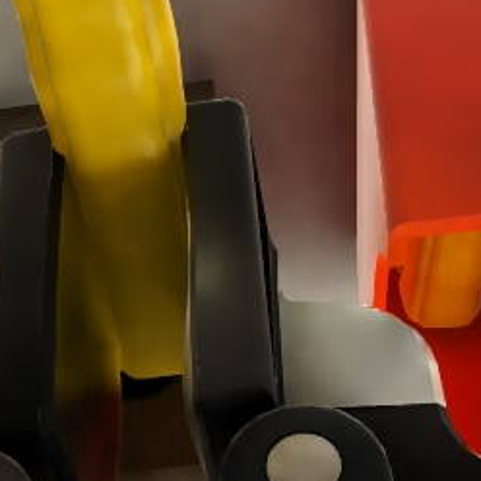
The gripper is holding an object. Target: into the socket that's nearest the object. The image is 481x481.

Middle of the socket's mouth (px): (123, 358)

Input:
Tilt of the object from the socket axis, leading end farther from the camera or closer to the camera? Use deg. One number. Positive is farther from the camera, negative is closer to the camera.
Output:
-5
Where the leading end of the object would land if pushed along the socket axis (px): (176, 378)

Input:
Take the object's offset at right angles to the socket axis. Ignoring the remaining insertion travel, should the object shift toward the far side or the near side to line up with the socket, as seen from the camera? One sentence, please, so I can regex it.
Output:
It should shift toward the far side.

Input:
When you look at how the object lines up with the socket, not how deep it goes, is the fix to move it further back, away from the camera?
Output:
Yes
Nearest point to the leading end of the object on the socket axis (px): (115, 329)
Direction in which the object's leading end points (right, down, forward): [0.14, 0.76, 0.63]
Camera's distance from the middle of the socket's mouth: 12.8 cm
